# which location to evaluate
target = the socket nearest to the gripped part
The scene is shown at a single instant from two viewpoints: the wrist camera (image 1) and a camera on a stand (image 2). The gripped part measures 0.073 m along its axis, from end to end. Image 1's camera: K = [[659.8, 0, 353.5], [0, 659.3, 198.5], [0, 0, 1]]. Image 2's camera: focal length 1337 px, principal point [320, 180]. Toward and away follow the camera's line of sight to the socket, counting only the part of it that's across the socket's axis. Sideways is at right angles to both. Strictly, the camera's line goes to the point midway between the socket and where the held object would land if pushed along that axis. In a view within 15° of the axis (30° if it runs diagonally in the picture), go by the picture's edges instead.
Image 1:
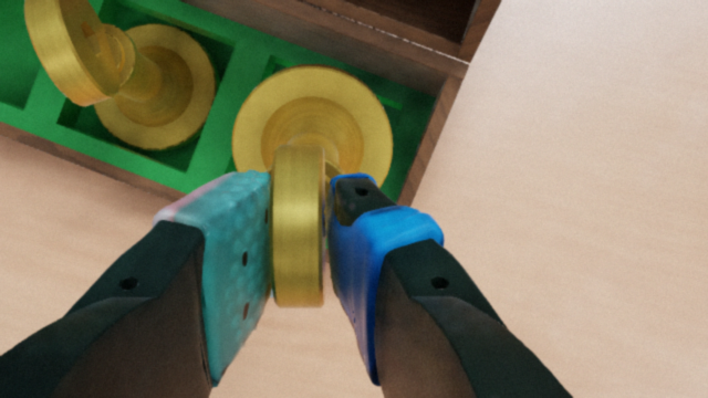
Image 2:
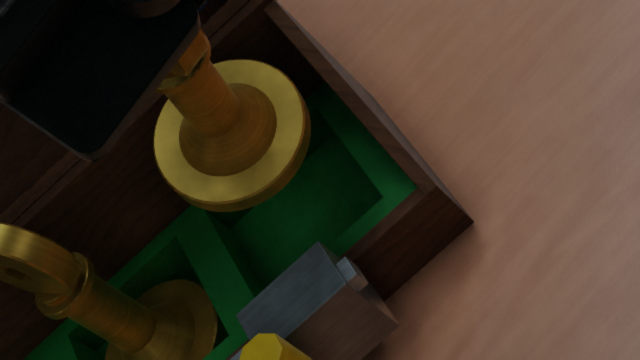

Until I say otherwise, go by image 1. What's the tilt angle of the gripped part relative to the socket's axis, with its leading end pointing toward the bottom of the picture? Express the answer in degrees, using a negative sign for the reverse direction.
-20
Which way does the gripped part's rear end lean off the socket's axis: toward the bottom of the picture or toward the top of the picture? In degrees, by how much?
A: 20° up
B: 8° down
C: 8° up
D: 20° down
D
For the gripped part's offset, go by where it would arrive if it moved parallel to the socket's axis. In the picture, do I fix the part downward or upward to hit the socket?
Fix it upward in the picture.
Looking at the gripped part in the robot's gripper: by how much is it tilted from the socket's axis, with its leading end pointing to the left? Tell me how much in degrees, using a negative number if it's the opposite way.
3
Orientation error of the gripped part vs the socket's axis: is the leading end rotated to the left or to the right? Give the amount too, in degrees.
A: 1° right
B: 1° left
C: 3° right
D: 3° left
D
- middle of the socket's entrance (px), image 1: [310, 146]
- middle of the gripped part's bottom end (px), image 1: [313, 142]
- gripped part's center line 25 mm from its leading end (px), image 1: [309, 169]
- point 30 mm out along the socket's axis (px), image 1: [298, 135]
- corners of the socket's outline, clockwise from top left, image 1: [270, 53], [404, 104], [351, 239], [218, 187]
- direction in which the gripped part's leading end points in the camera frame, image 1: [-0.02, -0.33, 0.95]
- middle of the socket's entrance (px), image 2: [289, 203]
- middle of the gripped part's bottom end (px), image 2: [235, 139]
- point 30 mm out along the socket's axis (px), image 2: [222, 148]
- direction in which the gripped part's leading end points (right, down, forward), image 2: [0.27, 0.40, 0.88]
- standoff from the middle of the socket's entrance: 29.5 mm
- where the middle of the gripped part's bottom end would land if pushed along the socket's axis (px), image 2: [300, 194]
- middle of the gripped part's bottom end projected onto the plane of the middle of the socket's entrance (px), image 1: [323, 151]
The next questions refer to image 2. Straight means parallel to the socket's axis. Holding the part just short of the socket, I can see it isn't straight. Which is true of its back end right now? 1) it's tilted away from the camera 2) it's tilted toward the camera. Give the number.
2
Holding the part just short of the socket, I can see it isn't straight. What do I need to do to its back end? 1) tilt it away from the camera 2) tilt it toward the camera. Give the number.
1
